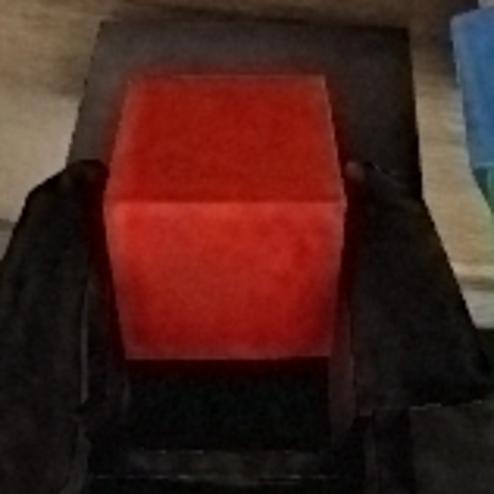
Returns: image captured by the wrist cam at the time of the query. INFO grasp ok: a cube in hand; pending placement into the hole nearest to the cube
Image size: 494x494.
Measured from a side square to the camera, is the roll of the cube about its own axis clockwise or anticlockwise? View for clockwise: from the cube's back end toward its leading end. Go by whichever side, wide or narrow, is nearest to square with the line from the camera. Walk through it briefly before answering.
Across its leading end, its midline runs from [131, 287] to [325, 283]
Square to the camera, that would run from [130, 291] to [324, 280]
So it's rolled about 3° clockwise
Final answer: Clockwise
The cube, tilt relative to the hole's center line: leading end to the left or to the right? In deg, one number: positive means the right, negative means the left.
-4
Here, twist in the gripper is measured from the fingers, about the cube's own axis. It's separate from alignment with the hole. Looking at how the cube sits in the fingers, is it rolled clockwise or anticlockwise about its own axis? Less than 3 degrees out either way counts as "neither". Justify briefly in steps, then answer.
Across its leading end, its midline runs from [131, 287] to [325, 283]
Square in the fingers, that would run from [131, 287] to [325, 283]
So it's rolled about 0°
Final answer: neither
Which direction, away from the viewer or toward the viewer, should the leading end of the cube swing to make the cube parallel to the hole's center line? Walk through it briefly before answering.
Leading end at [227, 286]
20 mm back along its center line: [221, 184]
If it were straight, that would be at [219, 221]
The difference has a component of 40.0 px away from the viewer
At about 6.3 px/mm, that's 40.0 / 6.3 = 6.3 mm
Its back end leans asin(6.3 / 20) = 18° that way, so its leading end points toward the viewer
Final answer: Away
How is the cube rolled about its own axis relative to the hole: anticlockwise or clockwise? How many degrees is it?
5 degrees anticlockwise
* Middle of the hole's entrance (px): [183, 309]
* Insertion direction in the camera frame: [0.03, 0.64, 0.76]
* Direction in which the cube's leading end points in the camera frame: [0.03, 0.86, 0.51]
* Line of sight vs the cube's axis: 44 degrees
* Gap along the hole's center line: 7.1 mm
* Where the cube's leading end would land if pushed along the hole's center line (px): [230, 305]
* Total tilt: 19 degrees
